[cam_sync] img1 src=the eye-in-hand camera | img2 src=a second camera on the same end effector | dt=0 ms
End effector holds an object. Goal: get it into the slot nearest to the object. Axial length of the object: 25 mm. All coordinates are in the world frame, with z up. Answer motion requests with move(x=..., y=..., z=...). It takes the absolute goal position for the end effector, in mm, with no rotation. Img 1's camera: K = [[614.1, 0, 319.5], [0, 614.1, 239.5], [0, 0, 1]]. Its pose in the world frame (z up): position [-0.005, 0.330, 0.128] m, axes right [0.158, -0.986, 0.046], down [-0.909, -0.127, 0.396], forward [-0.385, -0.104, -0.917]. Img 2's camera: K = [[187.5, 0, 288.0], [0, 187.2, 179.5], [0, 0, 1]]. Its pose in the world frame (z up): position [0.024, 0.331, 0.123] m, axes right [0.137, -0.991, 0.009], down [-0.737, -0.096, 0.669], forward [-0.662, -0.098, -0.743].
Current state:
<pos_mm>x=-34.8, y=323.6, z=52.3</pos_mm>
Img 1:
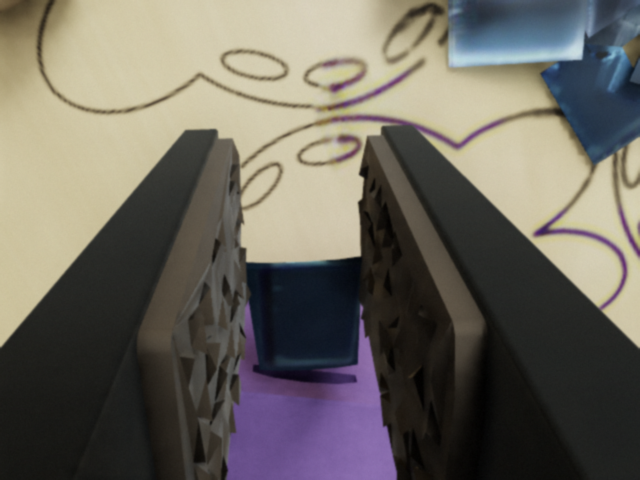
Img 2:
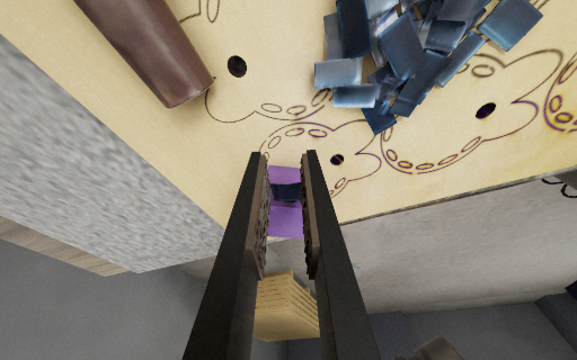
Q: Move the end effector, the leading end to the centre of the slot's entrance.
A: move(x=-40.0, y=323.3, z=47.5)

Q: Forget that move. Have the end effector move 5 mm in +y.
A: move(x=-34.8, y=328.6, z=52.3)
